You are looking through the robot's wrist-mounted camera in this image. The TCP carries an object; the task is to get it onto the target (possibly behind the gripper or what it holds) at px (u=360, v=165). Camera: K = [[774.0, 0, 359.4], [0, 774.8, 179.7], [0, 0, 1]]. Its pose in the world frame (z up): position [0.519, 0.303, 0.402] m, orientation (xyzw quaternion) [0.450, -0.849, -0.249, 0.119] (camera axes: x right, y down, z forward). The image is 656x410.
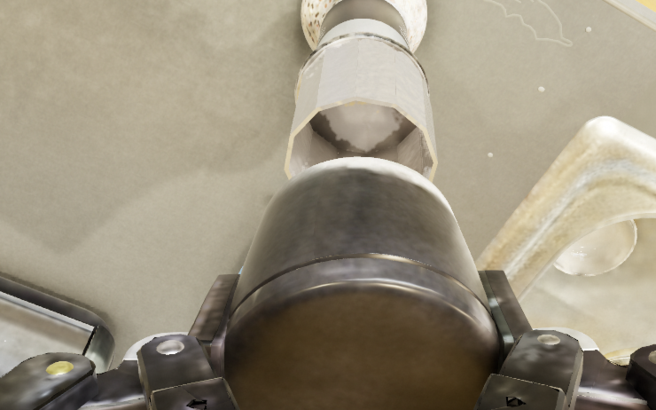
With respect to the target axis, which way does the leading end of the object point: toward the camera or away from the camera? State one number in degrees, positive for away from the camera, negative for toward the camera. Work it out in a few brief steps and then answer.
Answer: Leading end at [358, 239]
50 mm back along its center line: [357, 390]
If it were straight, that would be at [352, 387]
The difference has a component of 2.2 px away from the camera
At about 3.51 px/mm, that's 2.2 / 3.51 = 0.6 mm
Its back end leans asin(0.6 / 50) = 1° that way, so its leading end points toward the camera
Answer: -1
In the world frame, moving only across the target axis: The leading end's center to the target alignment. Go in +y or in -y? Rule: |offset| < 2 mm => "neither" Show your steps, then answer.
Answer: Move right ≈ -0.3 mm, along [-0.59, -0.80, 0.00]
Move away from the camera ≈ 11.0 mm, along [-0.80, 0.59, 0.00]
y: -0.3 × -0.8 + 11.0 × 0.59 = 6.7 mm
Answer: +y
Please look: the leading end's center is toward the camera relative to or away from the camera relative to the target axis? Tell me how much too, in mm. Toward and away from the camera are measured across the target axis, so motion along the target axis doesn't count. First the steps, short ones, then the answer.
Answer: Leading end at [358, 239], target at [360, 165]
Gap along the axis ≈ 54.7 mm
Pushed straight on, it lands at [362, 135]
Its miss has a component of 29.9 px toward the camera
Scale that way ≈ 2.72 px/mm
Offset = 29.9 / 2.72 = 11.0 mm
Answer: 11.0 mm toward
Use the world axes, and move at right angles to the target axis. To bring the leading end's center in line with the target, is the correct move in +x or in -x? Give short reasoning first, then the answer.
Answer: Move right ≈ -0.3 mm, along [-0.59, -0.80, 0.00]
Move away from the camera ≈ 11.0 mm, along [-0.80, 0.59, 0.00]
x: -0.3 × -0.59 + 11.0 × -0.8 = -8.6 mm
Answer: -x
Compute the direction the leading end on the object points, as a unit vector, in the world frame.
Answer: [0.02, 0.01, -1.00]
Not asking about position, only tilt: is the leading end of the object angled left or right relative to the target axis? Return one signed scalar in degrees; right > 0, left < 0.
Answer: -1
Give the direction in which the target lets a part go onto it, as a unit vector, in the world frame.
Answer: [0.00, 0.00, -1.00]
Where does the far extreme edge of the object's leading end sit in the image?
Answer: [355, 312]
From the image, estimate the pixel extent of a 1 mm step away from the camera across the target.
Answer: 2.7
